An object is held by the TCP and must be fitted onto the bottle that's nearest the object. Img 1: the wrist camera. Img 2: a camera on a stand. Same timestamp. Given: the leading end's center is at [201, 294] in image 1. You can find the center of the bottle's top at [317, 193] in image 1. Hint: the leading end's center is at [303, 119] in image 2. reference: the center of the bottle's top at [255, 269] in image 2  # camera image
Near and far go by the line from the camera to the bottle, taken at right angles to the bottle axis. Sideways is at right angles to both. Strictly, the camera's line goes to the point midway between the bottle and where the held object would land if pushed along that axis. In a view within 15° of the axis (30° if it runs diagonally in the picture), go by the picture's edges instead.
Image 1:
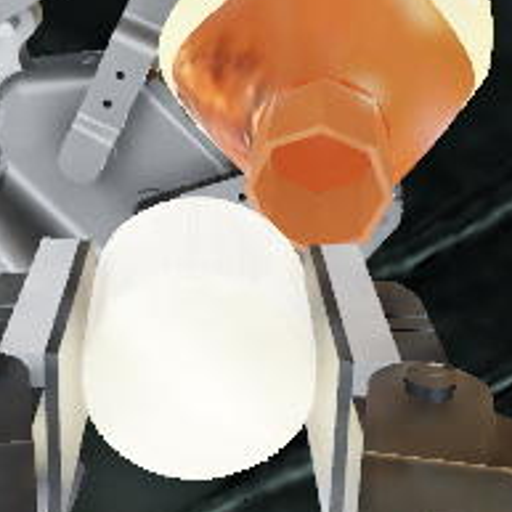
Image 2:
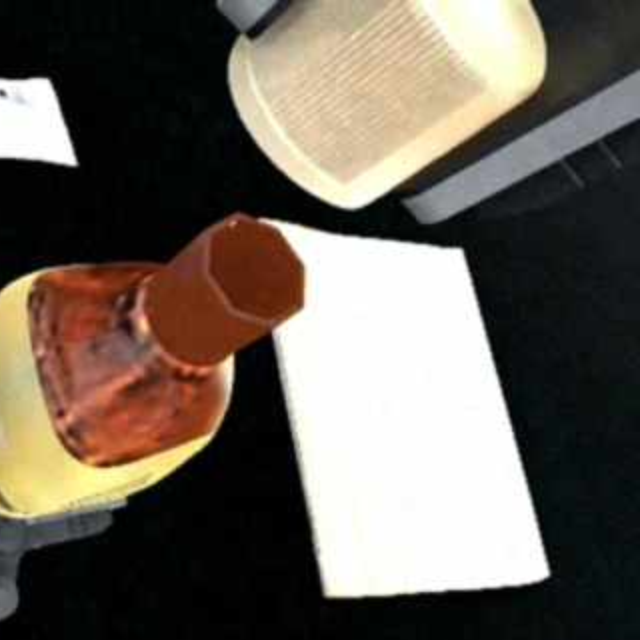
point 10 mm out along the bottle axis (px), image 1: [315, 221]
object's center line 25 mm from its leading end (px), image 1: [199, 382]
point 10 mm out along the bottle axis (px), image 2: [291, 244]
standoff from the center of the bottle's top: 31 mm
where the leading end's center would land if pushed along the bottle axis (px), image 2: [188, 225]
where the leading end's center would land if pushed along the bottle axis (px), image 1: [223, 197]
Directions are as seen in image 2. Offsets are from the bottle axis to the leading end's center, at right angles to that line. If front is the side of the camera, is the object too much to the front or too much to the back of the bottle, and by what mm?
Too much to the front, 6 mm.
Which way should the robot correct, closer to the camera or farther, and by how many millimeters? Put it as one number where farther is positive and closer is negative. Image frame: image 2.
+6 mm
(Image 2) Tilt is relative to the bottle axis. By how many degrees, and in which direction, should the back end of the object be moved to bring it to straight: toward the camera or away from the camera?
7°, toward the camera
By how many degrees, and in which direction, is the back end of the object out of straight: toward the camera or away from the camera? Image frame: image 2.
7°, away from the camera
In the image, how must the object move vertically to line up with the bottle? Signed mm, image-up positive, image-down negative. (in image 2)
-15 mm
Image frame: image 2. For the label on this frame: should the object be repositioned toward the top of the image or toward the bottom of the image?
Bottom
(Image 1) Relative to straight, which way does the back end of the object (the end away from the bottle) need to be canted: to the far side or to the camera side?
Far side
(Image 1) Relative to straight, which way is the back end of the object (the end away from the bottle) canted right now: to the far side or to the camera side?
Camera side
